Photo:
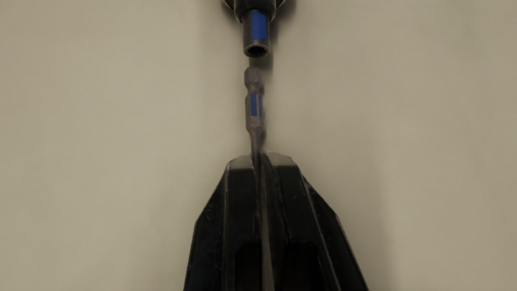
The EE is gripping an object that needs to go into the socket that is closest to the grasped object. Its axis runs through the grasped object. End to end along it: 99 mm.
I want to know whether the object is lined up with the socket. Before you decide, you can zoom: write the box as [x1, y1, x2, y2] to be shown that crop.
[170, 20, 310, 160]
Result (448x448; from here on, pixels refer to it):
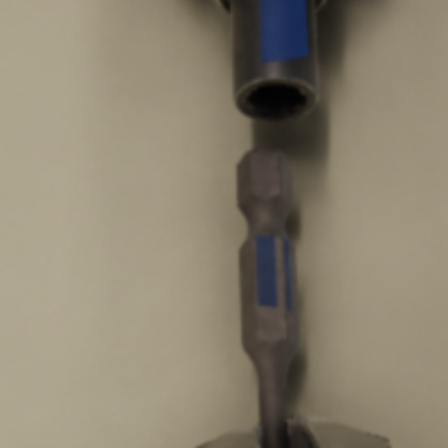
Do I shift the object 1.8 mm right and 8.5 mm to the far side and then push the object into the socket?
Not yet. That move goes the wrong way. Swing the object's rear end 2° to the far side, pivoting on its leading end. Move the object 1.8 mm right and 8.5 mm to the near side. Then guide it straight in.
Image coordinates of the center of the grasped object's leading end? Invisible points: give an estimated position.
(263, 157)
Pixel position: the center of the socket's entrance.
(276, 101)
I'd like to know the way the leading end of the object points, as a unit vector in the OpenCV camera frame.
[-0.04, -0.97, 0.25]
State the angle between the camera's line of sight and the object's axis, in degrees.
61°
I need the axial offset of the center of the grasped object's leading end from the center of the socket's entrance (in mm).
3.0 mm
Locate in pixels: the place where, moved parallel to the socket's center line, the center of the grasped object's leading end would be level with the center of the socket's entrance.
(262, 136)
